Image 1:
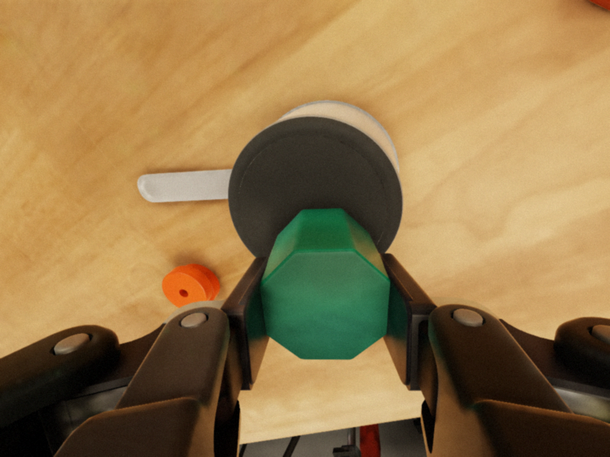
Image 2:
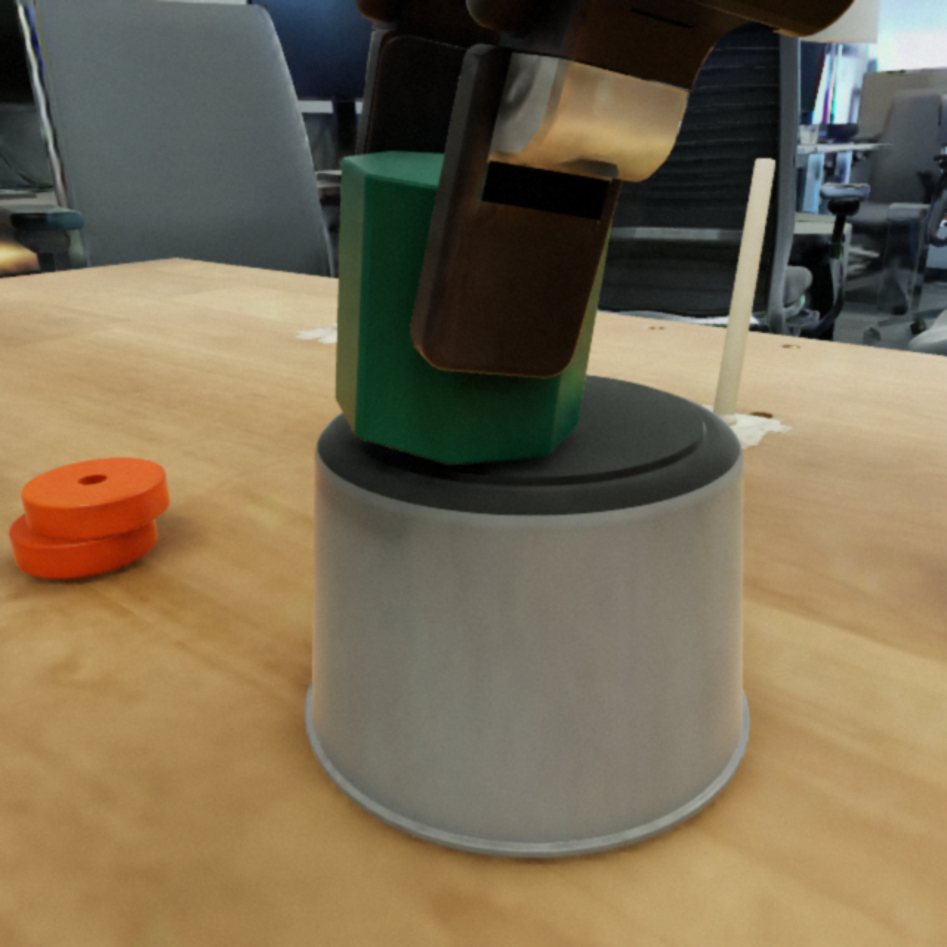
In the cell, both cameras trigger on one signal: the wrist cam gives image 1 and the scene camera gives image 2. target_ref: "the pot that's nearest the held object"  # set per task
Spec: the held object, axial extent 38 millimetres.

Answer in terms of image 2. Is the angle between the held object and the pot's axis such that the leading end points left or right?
Left

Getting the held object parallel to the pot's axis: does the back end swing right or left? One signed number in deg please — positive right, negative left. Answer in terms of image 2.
-6.6

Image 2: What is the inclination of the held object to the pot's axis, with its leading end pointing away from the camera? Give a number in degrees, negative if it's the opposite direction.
5.6

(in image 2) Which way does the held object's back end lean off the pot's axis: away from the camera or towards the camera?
Towards

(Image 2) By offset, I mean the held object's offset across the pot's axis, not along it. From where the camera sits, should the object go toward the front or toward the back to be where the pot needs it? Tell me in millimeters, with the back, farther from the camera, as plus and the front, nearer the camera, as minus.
+10.9 mm

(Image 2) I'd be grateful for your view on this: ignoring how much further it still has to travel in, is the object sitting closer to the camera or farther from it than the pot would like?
closer

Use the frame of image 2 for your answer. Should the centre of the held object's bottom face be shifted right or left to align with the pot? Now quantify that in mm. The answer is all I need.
Right, 11.9 mm
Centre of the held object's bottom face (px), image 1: (322, 251)
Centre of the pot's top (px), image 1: (309, 214)
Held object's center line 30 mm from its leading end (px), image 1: (324, 293)
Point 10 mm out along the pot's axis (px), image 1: (304, 224)
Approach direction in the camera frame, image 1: [0.18, -0.42, 0.89]
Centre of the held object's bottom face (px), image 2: (456, 412)
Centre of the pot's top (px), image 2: (526, 414)
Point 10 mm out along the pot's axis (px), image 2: (526, 359)
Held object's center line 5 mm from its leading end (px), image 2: (459, 384)
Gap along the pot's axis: 3.8 mm
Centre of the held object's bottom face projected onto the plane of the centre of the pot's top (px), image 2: (456, 434)
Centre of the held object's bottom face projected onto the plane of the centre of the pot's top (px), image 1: (323, 247)

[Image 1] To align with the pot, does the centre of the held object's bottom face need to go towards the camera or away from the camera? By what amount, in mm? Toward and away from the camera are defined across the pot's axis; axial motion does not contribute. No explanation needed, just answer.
Towards, 12.6 mm

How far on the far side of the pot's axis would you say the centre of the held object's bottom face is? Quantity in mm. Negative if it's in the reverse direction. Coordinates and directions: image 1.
12.6
